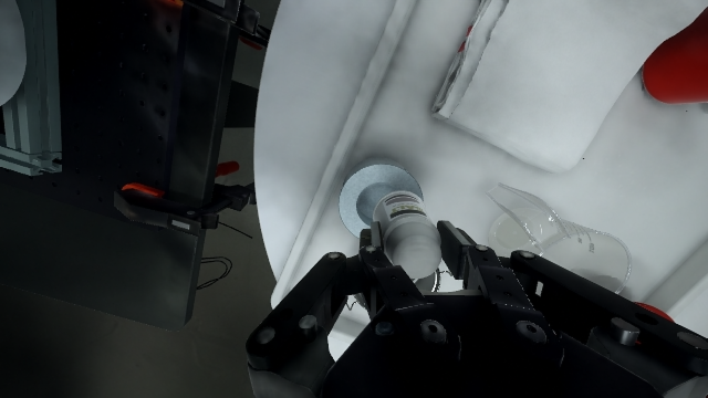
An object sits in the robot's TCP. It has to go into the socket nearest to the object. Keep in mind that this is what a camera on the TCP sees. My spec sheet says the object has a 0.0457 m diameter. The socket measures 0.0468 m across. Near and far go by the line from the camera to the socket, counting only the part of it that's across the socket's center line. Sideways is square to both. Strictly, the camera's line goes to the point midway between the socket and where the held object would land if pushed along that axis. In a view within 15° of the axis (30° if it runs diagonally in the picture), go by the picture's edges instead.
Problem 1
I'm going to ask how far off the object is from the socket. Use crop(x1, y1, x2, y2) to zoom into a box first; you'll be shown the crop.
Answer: crop(290, 160, 450, 320)
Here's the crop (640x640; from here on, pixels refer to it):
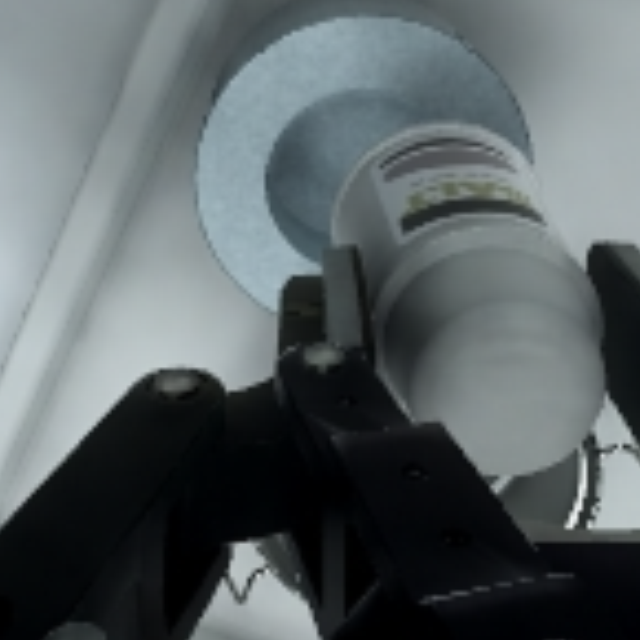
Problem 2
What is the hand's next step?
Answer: Shift the object 13 mm to the left and 5 mm toward the viewer. Then slide it straight in.
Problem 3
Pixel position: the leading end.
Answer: (437, 223)
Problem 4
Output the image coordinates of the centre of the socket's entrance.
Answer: (362, 184)
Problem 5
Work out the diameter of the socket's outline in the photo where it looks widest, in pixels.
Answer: 196 px
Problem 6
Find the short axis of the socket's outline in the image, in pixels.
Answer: 184 px
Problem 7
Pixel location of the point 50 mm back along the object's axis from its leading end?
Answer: (484, 336)
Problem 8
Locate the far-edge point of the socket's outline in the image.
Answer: (391, 269)
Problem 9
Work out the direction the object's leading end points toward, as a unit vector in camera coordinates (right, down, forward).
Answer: [0.03, -0.30, 0.95]
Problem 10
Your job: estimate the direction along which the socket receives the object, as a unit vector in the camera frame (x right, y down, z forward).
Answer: [0.03, -0.29, 0.96]
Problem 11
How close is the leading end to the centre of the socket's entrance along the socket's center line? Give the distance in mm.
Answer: Can't tell exactly at this size: roughly 9 to 32 mm. A closer look would help.
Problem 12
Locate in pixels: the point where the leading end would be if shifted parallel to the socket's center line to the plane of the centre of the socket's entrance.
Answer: (421, 185)
